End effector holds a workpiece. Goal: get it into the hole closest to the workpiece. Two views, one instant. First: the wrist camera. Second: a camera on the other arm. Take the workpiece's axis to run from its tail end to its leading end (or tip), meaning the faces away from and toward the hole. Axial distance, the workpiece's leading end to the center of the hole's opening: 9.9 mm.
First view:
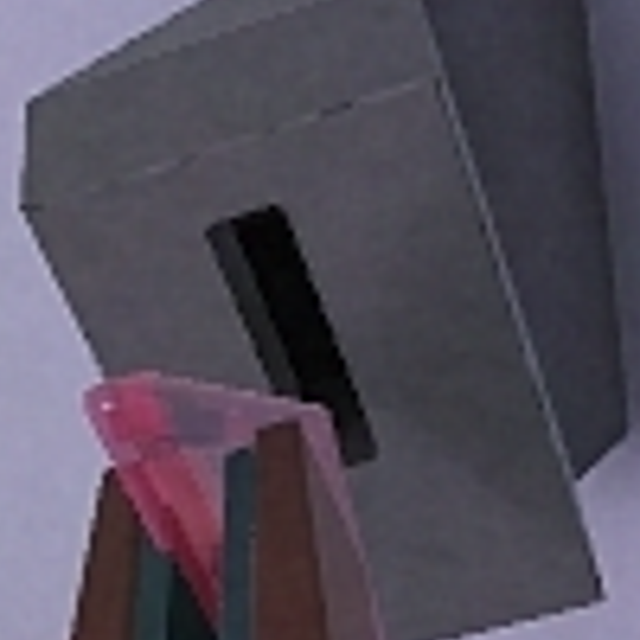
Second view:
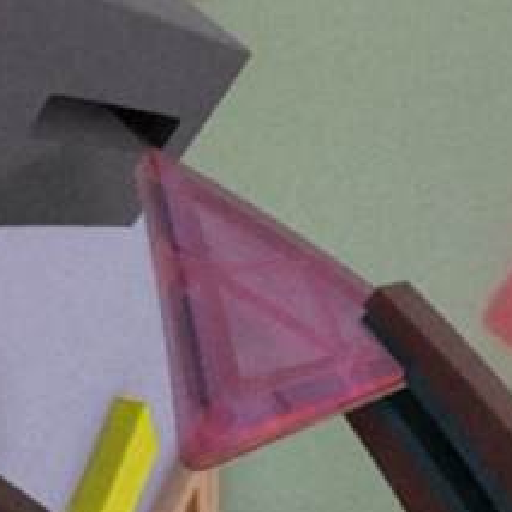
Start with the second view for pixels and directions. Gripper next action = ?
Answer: Tilt the workpiece's tail end 3 degrees down in the image, pivoting on its leading end. Shift the workpiece 2.2 mm farther from the camera. Then guide it straight in.
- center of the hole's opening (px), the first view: [296, 347]
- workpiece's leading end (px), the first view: [303, 416]
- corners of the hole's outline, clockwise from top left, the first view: [202, 226], [281, 201], [382, 458], [309, 478]
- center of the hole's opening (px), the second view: [111, 126]
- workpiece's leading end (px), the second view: [143, 159]
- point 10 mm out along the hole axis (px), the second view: [148, 163]
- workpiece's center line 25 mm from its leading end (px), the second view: [248, 259]
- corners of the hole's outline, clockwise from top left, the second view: [50, 93], [182, 119], [158, 155], [24, 138]
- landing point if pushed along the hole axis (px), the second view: [105, 123]
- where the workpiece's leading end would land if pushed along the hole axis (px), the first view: [297, 362]
